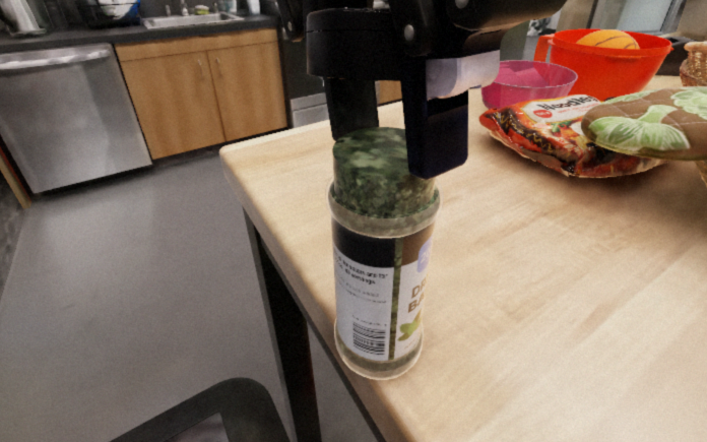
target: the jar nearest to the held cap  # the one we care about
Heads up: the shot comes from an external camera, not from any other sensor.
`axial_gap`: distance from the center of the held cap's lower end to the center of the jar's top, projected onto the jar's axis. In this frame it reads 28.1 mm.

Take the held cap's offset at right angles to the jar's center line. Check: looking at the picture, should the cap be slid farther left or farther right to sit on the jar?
Farther right
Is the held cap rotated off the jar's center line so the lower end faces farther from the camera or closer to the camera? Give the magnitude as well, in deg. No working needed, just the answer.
closer, 13°
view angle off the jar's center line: 62°
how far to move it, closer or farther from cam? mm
closer, 2.4 mm
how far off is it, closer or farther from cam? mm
farther, 2.4 mm
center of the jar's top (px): [384, 148]
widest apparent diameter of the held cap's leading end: 141 px
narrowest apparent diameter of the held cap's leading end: 9 px
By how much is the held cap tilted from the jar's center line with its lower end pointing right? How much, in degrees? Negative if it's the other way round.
-2
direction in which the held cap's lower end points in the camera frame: [-0.03, 0.95, 0.32]
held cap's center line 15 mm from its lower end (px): [378, 30]
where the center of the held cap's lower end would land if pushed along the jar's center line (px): [375, 145]
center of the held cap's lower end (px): [376, 75]
